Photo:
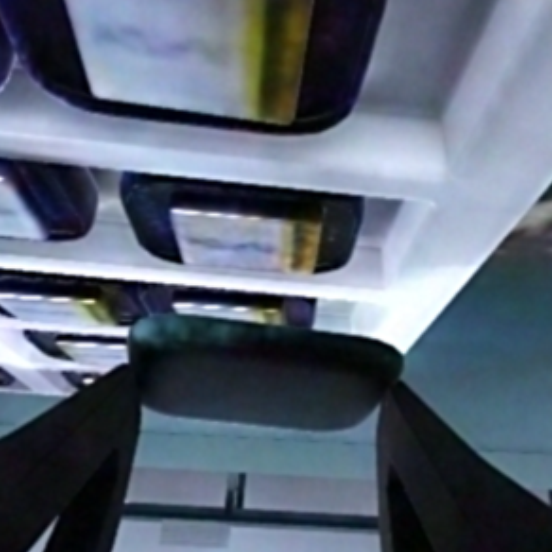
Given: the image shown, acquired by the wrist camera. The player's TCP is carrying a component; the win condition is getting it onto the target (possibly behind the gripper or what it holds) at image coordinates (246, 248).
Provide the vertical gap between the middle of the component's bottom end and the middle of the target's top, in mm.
27 mm
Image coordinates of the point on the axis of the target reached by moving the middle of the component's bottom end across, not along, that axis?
(232, 381)
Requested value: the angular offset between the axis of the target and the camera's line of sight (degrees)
66°
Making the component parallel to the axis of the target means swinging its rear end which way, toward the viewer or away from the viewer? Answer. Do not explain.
Away
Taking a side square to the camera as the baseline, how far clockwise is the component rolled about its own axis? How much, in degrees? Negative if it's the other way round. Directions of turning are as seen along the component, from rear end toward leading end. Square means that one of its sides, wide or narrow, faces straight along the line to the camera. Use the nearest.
6
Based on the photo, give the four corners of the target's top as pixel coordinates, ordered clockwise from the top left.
(165, 212), (323, 224), (313, 277), (182, 268)
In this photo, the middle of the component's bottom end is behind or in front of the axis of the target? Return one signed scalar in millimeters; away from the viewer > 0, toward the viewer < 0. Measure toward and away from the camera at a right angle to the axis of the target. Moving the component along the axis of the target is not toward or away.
-7
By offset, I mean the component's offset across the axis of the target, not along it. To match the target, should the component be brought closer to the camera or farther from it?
Farther
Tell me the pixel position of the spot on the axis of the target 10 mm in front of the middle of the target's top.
(241, 294)
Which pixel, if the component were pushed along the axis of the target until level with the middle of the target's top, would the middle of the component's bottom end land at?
(273, 235)
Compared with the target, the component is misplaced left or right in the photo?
Right
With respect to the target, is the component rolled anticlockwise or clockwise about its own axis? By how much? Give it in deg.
Clockwise, 8°
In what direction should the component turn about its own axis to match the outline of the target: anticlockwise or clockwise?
Anticlockwise
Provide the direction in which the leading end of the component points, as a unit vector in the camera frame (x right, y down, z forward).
[0.03, -0.82, 0.57]
